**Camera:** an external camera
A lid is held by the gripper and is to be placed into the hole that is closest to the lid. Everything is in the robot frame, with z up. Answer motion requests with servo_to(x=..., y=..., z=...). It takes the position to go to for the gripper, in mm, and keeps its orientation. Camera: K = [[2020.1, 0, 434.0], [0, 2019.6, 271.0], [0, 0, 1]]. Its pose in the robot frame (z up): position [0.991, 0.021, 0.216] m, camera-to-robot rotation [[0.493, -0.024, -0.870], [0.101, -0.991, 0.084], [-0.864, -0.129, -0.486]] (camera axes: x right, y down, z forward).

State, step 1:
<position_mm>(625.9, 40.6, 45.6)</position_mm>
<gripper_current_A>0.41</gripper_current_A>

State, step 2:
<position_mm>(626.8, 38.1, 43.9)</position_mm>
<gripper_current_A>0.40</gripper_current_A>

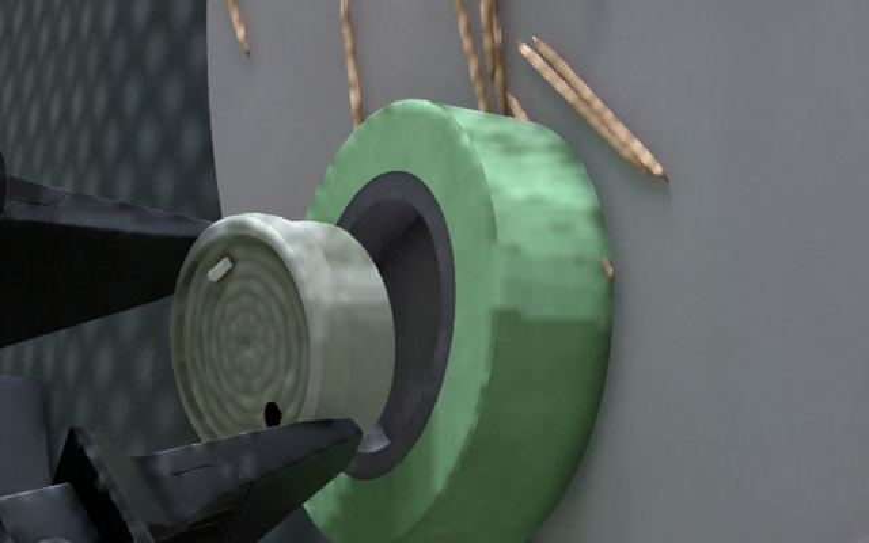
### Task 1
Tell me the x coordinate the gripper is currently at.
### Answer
626.8
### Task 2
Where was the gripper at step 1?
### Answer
(625.9, 40.6, 45.6)
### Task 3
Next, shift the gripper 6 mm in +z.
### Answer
servo_to(x=626.8, y=38.1, z=49.9)
